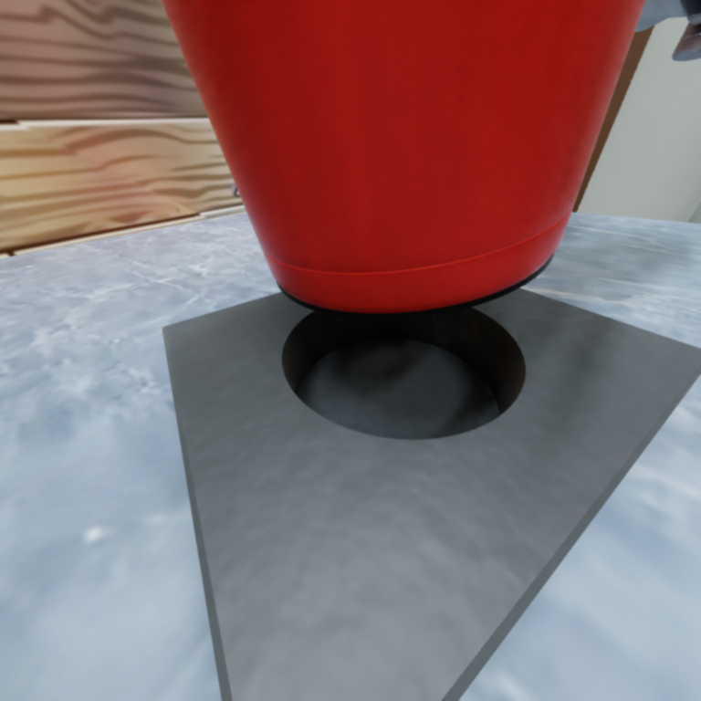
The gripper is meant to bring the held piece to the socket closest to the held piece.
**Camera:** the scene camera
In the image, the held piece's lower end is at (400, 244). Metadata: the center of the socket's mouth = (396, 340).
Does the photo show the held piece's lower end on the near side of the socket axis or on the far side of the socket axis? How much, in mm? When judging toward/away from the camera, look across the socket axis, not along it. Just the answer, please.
6.1 mm to the far side
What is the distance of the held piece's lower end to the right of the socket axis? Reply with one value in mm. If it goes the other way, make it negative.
-0.5
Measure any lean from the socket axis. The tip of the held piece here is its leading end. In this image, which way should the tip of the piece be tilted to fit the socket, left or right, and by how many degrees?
Left, 6 degrees
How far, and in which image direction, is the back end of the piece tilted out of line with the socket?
6° to the left
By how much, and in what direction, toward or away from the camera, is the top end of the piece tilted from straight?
6° toward the camera
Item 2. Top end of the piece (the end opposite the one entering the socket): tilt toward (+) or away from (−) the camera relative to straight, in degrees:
6°
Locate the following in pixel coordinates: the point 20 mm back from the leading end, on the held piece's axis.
(395, 147)
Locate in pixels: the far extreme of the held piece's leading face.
(402, 205)
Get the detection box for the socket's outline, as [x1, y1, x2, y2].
[282, 291, 525, 439]
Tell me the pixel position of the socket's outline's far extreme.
(399, 291)
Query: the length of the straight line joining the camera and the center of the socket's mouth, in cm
8.0 cm
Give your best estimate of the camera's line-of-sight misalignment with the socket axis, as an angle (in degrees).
55
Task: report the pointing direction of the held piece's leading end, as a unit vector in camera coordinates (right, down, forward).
[0.17, 0.73, 0.66]
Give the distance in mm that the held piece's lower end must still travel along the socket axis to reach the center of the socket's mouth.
25.8 mm
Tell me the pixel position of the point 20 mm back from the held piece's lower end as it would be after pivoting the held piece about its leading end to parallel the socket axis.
(406, 145)
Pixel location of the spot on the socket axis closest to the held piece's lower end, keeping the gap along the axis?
(402, 251)
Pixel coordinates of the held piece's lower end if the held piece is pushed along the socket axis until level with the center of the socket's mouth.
(395, 329)
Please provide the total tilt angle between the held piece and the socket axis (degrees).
9
